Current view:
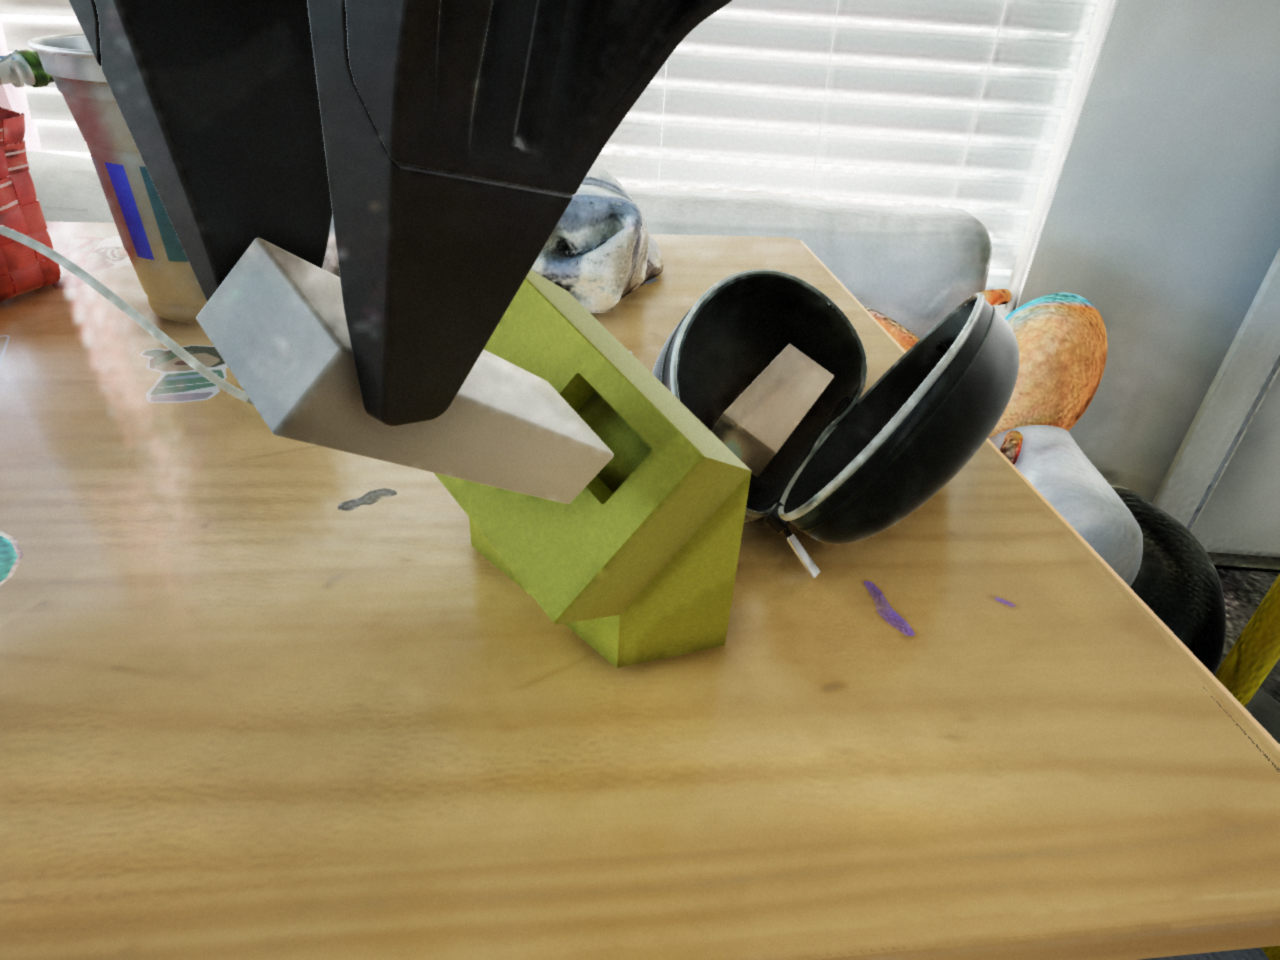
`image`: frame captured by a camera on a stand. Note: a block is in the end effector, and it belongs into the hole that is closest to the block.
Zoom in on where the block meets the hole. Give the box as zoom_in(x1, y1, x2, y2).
zoom_in(170, 240, 710, 780)
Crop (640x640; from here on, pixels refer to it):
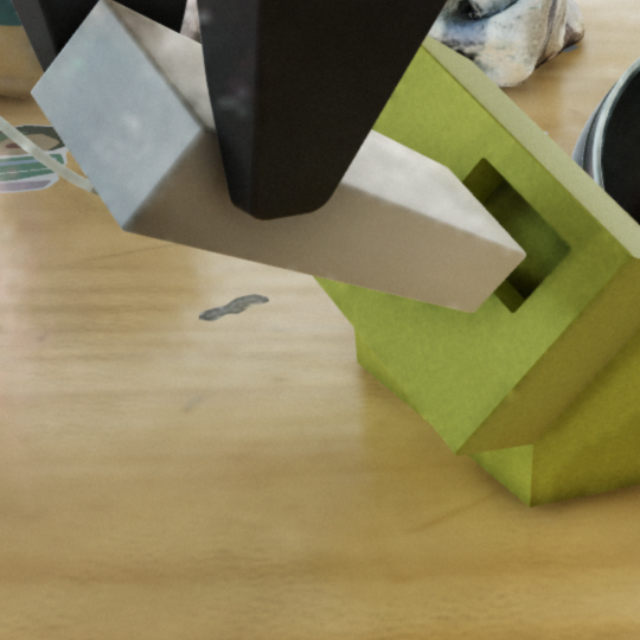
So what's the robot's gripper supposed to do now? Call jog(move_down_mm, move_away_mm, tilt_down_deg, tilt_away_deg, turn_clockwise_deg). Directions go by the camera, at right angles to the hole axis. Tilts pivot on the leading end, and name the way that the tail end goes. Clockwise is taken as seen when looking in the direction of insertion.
jog(-2.6, -0.2, 4, 0, 0)
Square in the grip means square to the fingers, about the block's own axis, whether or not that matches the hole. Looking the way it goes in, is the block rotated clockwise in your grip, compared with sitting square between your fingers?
Yes
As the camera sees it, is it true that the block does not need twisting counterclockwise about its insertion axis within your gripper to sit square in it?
No
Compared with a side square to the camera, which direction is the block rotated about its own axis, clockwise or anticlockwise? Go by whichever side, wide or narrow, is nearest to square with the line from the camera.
clockwise
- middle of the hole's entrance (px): (497, 234)
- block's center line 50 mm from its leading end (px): (267, 168)
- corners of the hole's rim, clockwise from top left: (482, 155), (572, 247), (513, 315), (429, 221)
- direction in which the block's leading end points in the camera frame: [0.41, 0.14, 0.90]
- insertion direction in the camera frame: [0.43, 0.08, 0.90]
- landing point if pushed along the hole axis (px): (493, 247)
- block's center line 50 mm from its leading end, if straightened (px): (259, 190)
